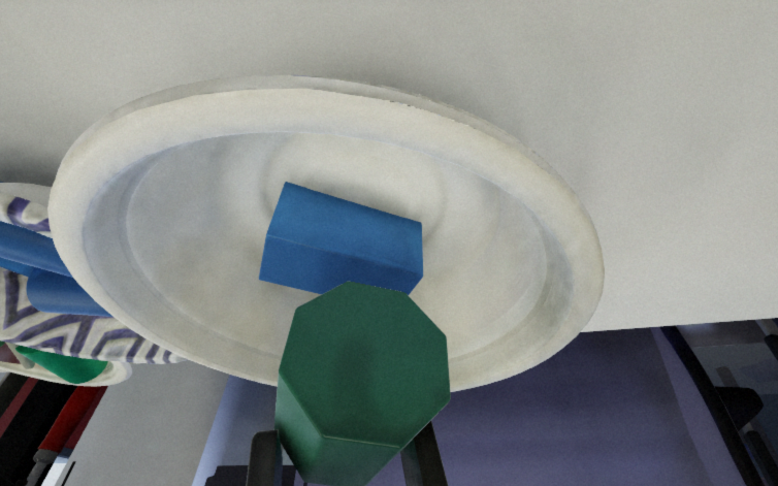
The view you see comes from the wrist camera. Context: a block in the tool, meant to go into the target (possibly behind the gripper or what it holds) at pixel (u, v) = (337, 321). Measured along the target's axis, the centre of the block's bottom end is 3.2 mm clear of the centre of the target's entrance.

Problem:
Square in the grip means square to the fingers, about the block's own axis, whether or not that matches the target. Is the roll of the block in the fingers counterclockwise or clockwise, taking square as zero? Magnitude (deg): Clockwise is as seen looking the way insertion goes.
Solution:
Clockwise, 7°
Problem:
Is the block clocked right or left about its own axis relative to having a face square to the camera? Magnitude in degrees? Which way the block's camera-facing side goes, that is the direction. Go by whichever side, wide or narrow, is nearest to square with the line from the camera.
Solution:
Right, 8°
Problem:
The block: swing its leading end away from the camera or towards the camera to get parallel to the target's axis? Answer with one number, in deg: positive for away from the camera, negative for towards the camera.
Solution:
-5
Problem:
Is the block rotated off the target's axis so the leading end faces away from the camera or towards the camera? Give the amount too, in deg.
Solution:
Away, 5°
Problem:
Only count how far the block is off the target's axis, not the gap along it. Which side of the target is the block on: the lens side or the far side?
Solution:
the lens side
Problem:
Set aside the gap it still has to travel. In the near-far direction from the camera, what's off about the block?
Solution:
It's too near the camera.
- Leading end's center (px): [362, 324]
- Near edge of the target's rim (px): [352, 133]
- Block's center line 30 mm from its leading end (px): [350, 428]
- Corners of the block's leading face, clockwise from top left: [342, 278], [410, 291], [377, 358], [324, 349]
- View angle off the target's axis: 63°
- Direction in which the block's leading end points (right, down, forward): [0.06, -0.71, 0.70]
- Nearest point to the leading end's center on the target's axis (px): [336, 330]
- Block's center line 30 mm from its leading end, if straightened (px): [351, 431]
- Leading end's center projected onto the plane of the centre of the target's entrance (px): [363, 314]
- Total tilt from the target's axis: 5°
